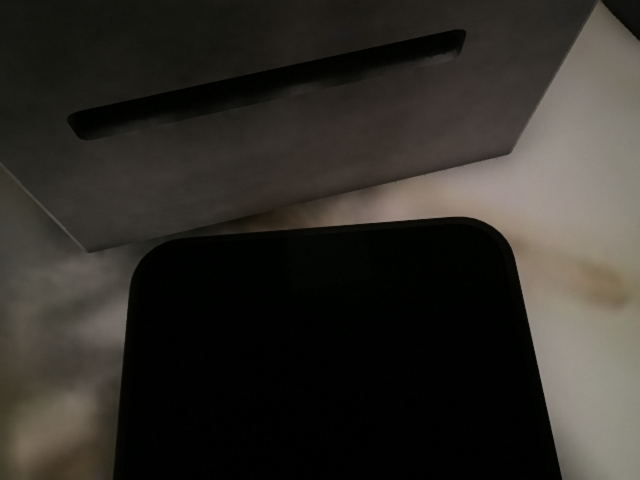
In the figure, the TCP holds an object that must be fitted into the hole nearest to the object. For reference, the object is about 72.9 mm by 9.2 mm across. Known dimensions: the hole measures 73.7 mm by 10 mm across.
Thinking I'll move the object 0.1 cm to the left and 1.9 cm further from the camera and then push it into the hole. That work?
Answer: No. That move goes the wrong way. Tilt the object's tail end 10.4° to the right and 9.7° further from the camera, pivoting on its leading end. Roll it 2.5° clockwise, as seen from its tail end. Move the object 0.1 cm to the left and 1.9 cm nearer to the camera. Then push it straight in.
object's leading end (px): [318, 234]
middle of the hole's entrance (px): [272, 85]
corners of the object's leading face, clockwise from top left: [155, 236], [481, 210], [475, 232], [167, 256]
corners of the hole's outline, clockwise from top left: [62, 114], [469, 26], [458, 59], [81, 142]
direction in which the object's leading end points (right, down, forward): [-0.05, -0.88, 0.48]

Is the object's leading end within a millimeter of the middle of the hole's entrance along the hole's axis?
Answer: no
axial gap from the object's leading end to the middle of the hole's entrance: 2.4 cm
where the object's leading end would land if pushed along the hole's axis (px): [290, 132]
